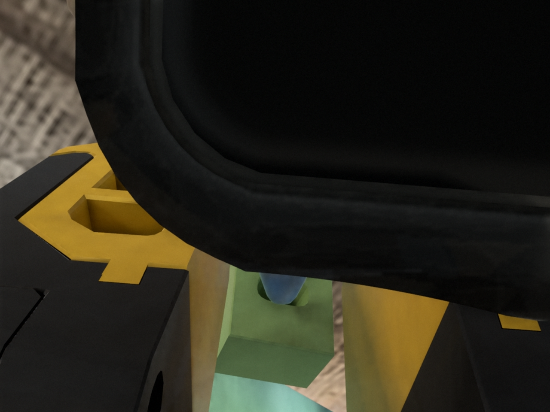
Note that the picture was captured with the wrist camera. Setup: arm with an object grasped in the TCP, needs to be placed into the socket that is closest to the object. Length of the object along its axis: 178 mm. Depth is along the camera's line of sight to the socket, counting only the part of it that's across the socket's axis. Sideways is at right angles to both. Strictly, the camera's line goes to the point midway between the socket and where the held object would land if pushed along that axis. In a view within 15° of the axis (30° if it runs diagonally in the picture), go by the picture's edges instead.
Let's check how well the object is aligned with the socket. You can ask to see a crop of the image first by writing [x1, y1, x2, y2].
[230, 250, 370, 390]
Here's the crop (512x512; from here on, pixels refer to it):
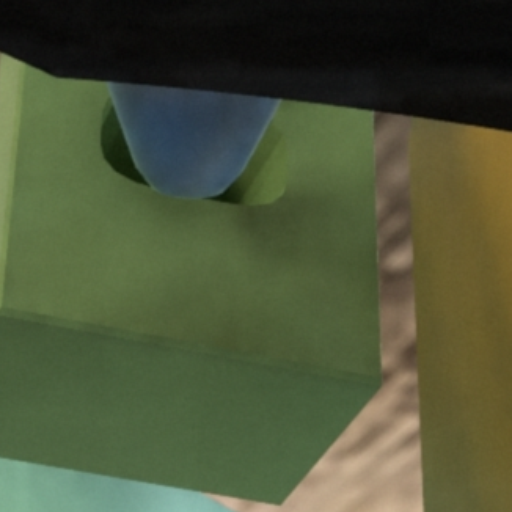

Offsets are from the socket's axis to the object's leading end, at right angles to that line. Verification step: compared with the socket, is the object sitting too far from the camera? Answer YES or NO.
NO

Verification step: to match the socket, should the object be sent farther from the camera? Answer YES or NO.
YES
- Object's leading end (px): [186, 183]
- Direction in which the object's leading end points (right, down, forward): [-0.04, 0.70, 0.72]
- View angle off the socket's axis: 37 deg
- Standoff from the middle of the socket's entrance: 4.5 mm
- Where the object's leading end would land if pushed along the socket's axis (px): [166, 216]
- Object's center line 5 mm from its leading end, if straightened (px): [210, 144]
